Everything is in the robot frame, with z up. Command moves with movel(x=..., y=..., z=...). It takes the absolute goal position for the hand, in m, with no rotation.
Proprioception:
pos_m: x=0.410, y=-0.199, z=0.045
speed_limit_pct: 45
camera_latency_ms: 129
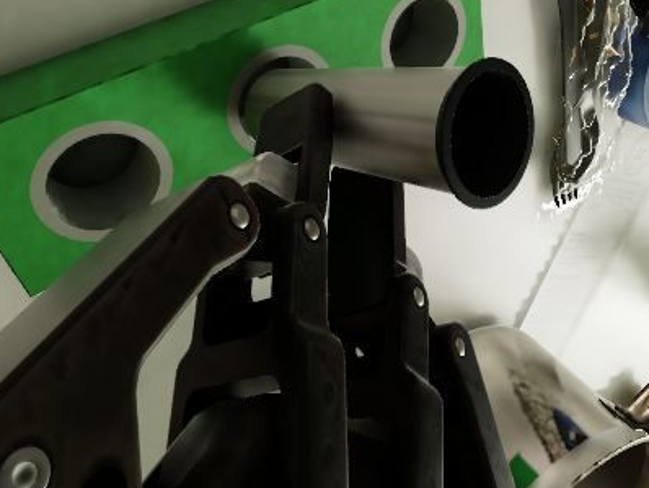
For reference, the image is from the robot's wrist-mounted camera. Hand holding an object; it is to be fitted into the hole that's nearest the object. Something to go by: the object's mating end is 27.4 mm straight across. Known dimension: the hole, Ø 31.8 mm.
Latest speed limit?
45%
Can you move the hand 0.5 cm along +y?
movel(x=0.410, y=-0.194, z=0.045)
